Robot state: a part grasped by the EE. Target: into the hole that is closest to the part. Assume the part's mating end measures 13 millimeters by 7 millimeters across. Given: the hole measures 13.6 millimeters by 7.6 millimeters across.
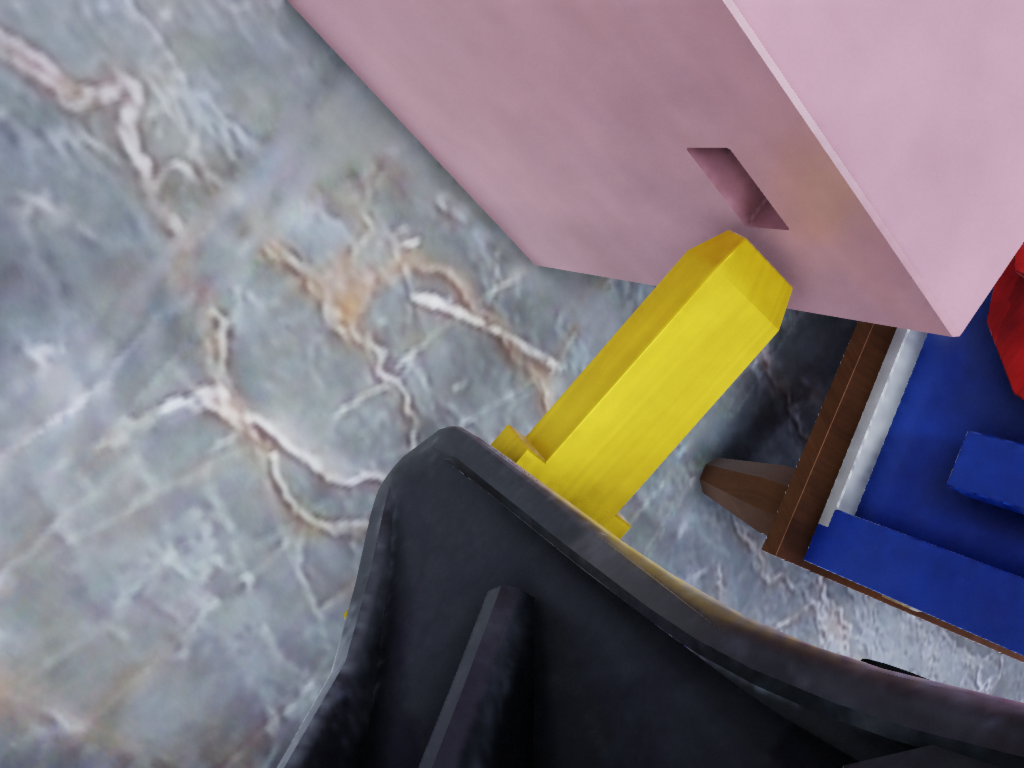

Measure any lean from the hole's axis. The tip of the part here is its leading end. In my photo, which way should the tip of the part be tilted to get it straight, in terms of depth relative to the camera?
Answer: Away from the camera

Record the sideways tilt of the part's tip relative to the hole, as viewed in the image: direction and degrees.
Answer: Right, 5°

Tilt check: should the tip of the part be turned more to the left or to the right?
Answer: left

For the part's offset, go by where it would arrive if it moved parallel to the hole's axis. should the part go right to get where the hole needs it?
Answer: no

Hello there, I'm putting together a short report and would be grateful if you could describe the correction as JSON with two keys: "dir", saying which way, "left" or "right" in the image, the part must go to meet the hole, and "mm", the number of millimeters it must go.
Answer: {"dir": "left", "mm": 7.1}

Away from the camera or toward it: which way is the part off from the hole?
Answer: away

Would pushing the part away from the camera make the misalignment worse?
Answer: Yes

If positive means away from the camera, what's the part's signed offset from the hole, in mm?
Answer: +2.8 mm
